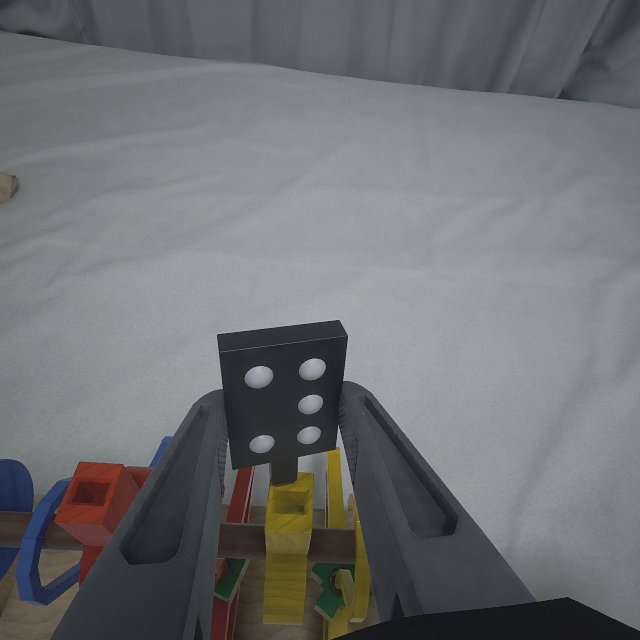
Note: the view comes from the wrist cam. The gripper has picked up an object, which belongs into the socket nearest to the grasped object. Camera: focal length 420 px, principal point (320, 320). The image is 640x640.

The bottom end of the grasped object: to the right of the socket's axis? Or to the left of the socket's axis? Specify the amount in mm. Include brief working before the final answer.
Leading end at (283, 481), socket at (290, 500)
Gap along the axis ≈ 2.4 mm
Pushed straight in, it lands at (283, 484)
Its miss has a component of 7.6 px to the left
Scale that way ≈ 3.22 px/mm
Offset = 7.6 / 3.22 = 2.4 mm
=> 2.4 mm left

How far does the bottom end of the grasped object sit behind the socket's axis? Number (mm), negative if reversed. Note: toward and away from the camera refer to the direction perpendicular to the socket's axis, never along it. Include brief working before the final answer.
Leading end at (283, 481), socket at (290, 500)
Gap along the axis ≈ 2.4 mm
Pushed straight in, it lands at (283, 484)
Its miss has a component of 15.6 px away from the viewer
Scale that way ≈ 3.28 px/mm
Offset = 15.6 / 3.28 = 4.8 mm
=> 4.8

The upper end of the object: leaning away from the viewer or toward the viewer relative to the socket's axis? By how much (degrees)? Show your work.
Leading end at (283, 481)
50 mm back along its center line: (283, 357)
If it were straight, that would be at (284, 396)
The difference has a component of 42.4 px away from the viewer
At about 3.6 px/mm, that's 42.4 / 3.6 = 11.8 mm
Its upper end leans asin(11.8 / 50) = 14° that way, so its leading end points toward the viewer
=> 14 degrees away

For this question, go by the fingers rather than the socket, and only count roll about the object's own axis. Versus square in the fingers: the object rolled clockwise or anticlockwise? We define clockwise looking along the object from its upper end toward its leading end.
Anticlockwise

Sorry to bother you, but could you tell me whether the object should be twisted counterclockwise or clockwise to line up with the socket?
Clockwise

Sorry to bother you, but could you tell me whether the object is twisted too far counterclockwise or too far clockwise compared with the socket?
Counterclockwise
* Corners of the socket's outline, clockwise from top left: (275, 487), (307, 489), (306, 513), (272, 511)
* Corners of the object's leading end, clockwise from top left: (271, 478), (292, 473), (295, 484), (273, 489)
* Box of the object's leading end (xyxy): [271, 473, 295, 489]
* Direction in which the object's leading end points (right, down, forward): [-0.05, 0.82, 0.57]
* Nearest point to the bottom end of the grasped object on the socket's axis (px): (290, 497)
